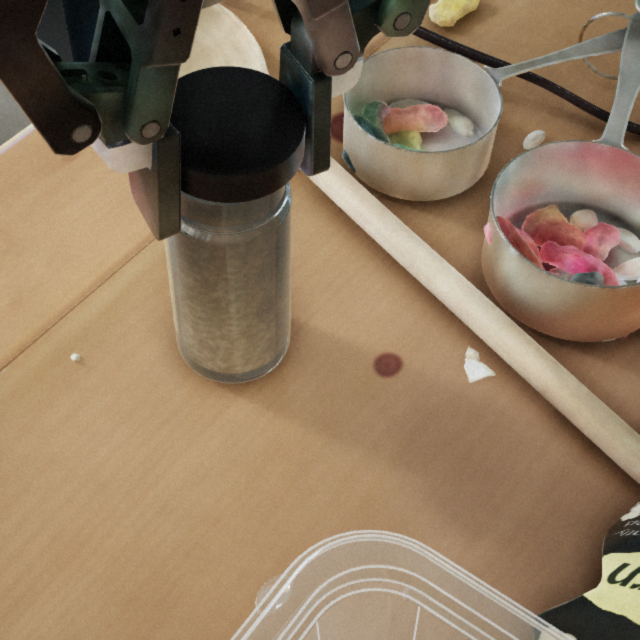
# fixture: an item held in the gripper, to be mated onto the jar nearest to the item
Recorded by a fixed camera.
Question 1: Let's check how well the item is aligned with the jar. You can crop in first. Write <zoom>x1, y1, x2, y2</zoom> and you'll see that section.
<zoom>80, 30, 340, 290</zoom>
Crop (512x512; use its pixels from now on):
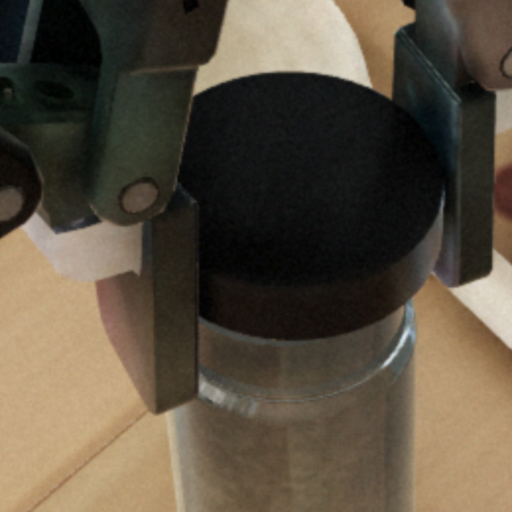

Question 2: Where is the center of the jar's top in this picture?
x=284, y=258

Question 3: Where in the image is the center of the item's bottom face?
x=292, y=228

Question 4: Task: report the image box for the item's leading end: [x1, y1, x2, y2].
[141, 122, 441, 342]

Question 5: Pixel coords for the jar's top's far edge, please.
x=280, y=175

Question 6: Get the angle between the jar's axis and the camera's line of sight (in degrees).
45.8°

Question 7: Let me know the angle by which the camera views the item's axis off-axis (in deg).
43.5°

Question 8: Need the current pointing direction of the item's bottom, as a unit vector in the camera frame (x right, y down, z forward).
[-0.06, 0.57, 0.82]

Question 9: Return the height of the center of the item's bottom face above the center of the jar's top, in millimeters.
7.8 mm

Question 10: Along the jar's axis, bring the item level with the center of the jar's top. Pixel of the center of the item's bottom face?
x=294, y=267

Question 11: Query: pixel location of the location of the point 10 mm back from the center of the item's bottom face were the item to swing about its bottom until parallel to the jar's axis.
x=290, y=176

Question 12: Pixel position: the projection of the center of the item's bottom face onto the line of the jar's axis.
x=282, y=219

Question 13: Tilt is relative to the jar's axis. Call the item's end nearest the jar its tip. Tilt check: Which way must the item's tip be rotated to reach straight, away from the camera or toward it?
The tip must be rotated 3.0° toward the camera.

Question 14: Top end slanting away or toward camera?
toward

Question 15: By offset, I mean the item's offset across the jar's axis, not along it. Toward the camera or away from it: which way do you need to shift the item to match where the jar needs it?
Away

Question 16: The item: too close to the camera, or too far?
Too close
